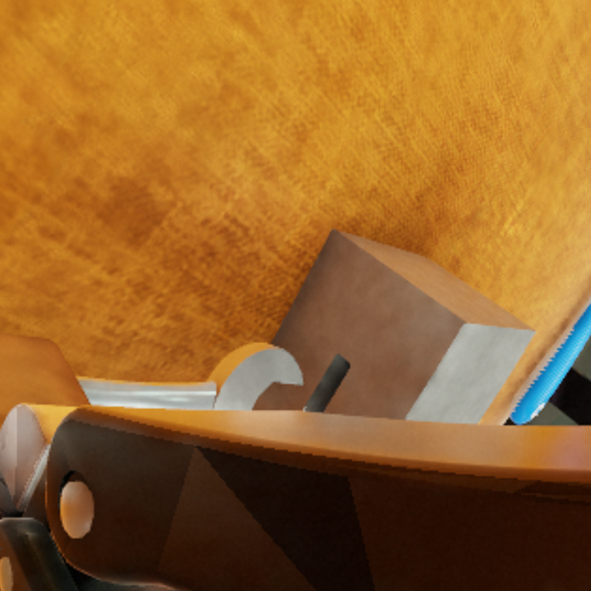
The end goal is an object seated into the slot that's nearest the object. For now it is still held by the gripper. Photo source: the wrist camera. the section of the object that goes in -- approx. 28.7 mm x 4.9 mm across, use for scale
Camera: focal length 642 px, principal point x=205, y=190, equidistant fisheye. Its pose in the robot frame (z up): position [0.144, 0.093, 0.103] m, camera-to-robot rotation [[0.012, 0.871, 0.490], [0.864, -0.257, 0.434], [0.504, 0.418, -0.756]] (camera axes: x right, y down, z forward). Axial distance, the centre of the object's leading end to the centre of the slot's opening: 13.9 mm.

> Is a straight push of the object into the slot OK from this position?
No. Turn the object 21° clockwise, as seen from its tail end. Shift the object 4 mm away from the camera. Then slide it straight in.

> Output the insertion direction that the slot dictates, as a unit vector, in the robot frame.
[0.50, 0.86, 0.00]

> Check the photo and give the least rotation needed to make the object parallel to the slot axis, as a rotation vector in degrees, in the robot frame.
[0, 0, 1]

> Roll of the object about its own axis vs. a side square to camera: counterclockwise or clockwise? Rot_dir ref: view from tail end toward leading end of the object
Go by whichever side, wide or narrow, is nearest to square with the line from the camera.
clockwise

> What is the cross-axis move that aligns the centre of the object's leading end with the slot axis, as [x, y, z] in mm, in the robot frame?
[2.2, -1.3, -3.1]

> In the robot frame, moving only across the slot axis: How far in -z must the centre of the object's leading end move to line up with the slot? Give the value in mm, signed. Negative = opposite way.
+3
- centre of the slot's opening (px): x=316, y=405
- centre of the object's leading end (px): x=292, y=406
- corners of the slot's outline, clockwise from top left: x=337, y=352, x=352, y=364, x=295, y=455, x=283, y=441
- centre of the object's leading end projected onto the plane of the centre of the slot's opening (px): x=328, y=404
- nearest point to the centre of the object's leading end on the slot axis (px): x=279, y=406
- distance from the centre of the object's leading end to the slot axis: 4 mm
